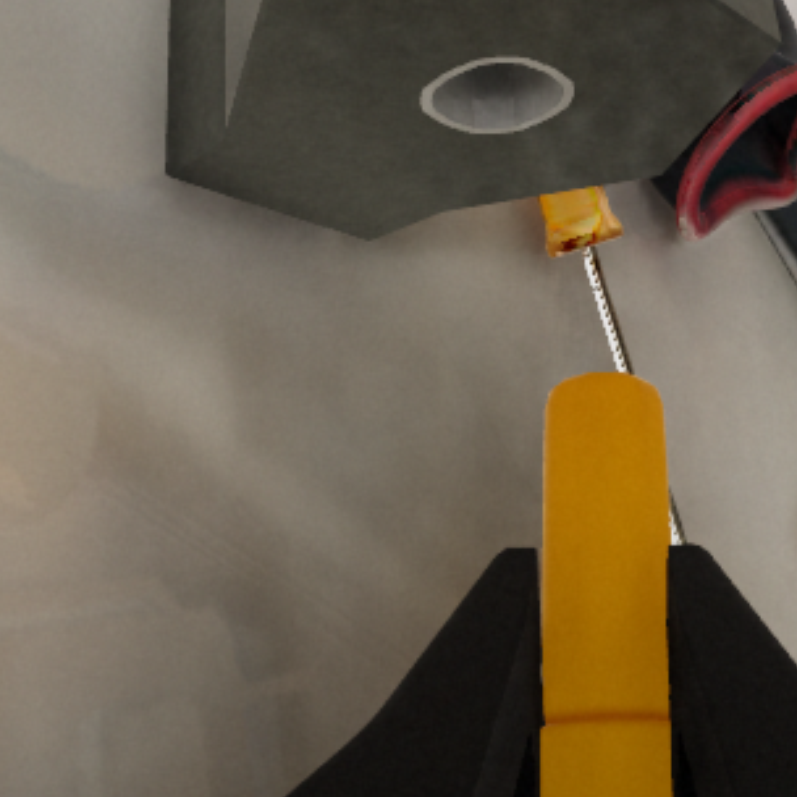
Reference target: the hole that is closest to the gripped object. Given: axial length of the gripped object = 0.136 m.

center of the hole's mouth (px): (497, 97)
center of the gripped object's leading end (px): (603, 383)
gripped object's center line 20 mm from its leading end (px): (607, 597)
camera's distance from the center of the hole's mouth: 14.0 cm
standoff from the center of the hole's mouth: 32.9 mm
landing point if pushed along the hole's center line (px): (568, 87)

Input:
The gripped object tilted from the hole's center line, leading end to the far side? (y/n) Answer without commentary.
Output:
yes

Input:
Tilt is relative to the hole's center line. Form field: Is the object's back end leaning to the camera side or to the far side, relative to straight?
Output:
The back end leans 2° to the camera side.

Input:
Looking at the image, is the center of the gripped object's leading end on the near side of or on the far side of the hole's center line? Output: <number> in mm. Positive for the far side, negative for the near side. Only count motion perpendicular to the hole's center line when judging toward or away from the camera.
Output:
-0.7
